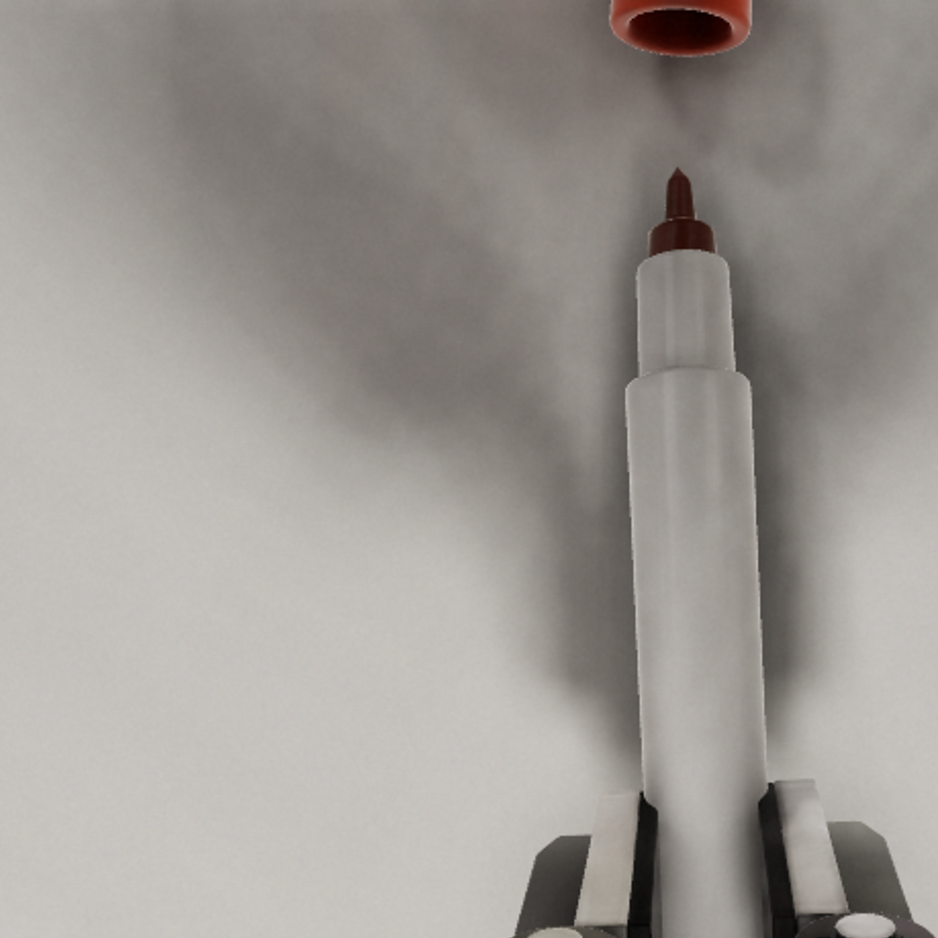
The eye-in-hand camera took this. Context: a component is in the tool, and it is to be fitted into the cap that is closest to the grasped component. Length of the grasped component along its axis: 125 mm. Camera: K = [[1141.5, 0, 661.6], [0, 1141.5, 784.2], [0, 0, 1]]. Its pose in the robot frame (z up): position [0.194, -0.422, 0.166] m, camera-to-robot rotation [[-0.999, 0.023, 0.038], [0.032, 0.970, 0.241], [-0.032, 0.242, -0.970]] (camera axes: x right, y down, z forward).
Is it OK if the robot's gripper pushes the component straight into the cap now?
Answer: No. Tilt the component's tail end 4.8 degrees to the left and 12.8 degrees away from the viewer, pivoting on its leading end. Then slide it straight in.

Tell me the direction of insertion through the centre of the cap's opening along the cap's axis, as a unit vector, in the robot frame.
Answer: [-0.07, -1.00, 0.00]

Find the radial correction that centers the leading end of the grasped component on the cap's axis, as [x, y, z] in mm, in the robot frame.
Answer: [0.4, 0.0, -0.5]
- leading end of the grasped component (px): x=677, y=166
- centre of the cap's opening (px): x=680, y=31
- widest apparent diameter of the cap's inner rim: 102 px
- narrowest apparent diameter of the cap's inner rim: 40 px
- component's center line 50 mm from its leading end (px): x=696, y=585
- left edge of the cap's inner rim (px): x=628, y=29
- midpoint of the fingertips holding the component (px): x=708, y=857
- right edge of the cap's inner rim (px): x=731, y=34
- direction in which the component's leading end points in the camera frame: [-0.05, -1.00, -0.03]
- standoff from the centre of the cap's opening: 14.3 mm
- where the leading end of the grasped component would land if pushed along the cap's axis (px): x=683, y=30
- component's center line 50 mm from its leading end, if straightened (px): x=661, y=588
